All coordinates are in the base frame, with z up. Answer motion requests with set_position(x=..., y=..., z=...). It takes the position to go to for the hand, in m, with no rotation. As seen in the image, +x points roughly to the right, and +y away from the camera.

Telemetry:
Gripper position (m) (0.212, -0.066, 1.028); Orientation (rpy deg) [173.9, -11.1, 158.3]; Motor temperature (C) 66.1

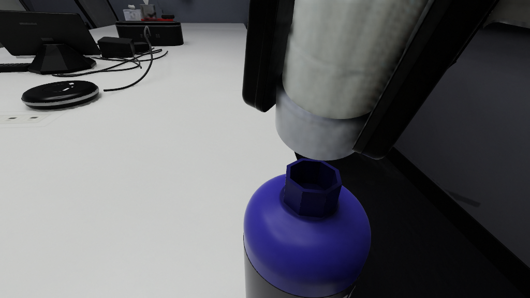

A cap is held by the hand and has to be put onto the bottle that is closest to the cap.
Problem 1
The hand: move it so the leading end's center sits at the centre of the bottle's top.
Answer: set_position(x=0.213, y=-0.062, z=1.007)

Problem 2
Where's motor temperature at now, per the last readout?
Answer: 66.1 C
